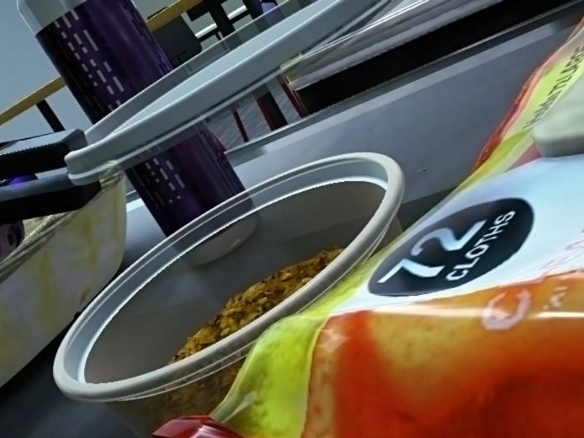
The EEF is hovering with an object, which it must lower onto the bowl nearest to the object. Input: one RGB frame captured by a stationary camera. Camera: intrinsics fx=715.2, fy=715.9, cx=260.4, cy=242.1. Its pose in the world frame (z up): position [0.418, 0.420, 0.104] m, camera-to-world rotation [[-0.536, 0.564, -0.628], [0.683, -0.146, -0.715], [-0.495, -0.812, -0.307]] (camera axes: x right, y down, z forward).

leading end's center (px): (248, 69)
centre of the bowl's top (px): (219, 256)
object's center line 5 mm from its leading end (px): (239, 54)
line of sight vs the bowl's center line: 73°
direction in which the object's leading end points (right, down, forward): [0.50, 0.81, 0.31]
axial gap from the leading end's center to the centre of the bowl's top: 42 mm
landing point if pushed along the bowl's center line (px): (314, 187)
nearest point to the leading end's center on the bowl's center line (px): (144, 137)
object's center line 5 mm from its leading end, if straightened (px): (239, 54)
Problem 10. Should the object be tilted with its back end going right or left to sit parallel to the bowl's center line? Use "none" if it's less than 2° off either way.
none
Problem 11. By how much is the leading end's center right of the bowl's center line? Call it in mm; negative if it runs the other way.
36
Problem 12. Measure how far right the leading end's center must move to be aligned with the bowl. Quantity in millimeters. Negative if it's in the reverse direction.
-36
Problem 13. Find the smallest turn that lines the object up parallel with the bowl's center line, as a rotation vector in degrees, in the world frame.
[0, -1, 0]
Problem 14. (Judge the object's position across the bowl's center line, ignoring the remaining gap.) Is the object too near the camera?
No
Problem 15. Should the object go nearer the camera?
Yes
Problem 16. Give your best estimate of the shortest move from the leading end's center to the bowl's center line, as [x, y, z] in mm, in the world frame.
[34.4, -15.8, 0.0]
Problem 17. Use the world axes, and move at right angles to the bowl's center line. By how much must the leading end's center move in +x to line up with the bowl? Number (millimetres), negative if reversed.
34
